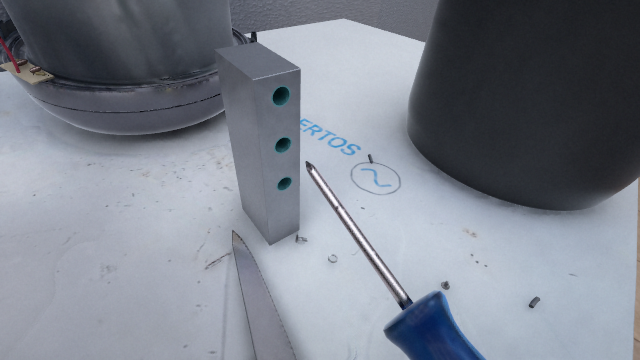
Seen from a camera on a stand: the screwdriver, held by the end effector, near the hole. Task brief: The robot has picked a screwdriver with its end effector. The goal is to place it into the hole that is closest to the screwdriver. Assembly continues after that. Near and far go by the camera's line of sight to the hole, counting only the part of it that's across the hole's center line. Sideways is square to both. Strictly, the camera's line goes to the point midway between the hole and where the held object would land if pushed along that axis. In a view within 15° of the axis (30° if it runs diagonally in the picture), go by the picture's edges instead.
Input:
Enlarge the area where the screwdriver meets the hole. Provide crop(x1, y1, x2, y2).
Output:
crop(270, 120, 380, 230)
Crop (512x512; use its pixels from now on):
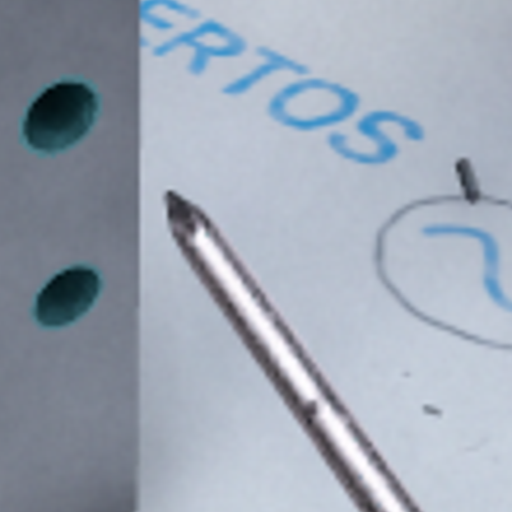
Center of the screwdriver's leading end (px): (168, 193)
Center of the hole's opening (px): (60, 117)
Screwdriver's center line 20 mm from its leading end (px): (279, 351)
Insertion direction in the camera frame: [-0.60, -0.56, 0.58]
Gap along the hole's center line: 19 mm
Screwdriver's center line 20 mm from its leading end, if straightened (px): (299, 313)
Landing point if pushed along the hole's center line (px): (64, 99)
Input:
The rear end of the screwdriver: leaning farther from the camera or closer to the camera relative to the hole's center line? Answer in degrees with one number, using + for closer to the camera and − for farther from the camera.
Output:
-8
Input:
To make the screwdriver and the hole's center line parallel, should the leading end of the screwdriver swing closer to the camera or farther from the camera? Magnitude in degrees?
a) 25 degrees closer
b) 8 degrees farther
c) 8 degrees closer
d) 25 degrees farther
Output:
b
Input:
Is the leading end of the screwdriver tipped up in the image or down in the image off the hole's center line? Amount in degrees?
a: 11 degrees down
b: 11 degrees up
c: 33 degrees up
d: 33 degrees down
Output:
b
